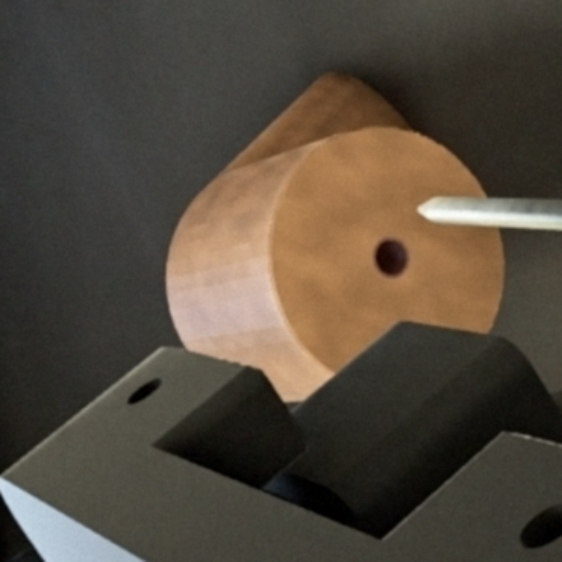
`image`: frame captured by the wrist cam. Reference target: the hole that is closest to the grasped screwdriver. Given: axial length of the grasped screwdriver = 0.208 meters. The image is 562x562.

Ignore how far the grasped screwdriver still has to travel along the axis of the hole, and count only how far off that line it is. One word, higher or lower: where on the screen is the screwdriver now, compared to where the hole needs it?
higher

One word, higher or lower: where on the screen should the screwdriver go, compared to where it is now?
lower

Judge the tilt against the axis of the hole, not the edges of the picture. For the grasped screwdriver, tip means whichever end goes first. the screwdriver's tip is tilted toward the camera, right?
no

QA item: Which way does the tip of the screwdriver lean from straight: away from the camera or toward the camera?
The tip leans 3° away from the camera.

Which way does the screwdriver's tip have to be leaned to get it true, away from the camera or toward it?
Toward

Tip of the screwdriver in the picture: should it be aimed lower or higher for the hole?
lower

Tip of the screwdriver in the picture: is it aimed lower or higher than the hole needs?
higher

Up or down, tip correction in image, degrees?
Down 8°
